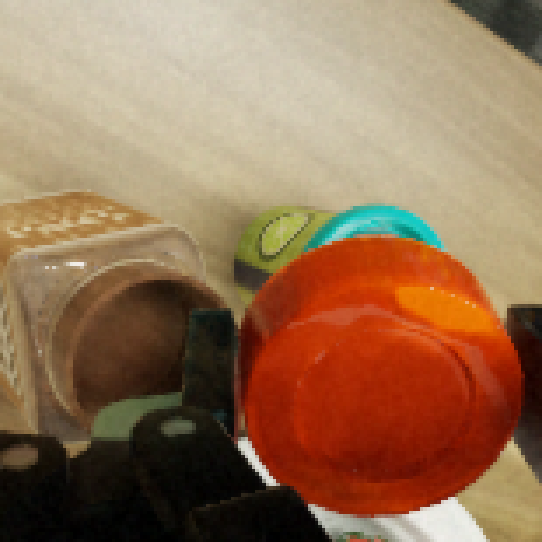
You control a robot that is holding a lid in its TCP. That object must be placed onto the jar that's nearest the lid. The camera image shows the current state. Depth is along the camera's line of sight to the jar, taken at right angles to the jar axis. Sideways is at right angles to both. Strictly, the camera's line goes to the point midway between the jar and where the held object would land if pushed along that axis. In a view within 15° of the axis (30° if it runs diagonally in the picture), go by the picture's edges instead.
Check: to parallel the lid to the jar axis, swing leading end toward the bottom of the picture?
yes

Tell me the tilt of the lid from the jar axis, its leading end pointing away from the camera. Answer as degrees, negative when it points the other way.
10

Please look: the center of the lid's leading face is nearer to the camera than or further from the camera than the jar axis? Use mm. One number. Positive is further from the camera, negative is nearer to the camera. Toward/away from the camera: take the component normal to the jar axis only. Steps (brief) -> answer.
Leading end at [367, 354], jar at [156, 364]
Gap along the axis ≈ 41.6 mm
Pushed straight on, it lands at [256, 301]
Its miss has a component of 54.1 px further from the camera
Scale that way ≈ 4.42 px/mm
Offset = 54.1 / 4.42 = 12.2 mm
Answer: 12.2

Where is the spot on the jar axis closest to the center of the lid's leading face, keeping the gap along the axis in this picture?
[249, 434]
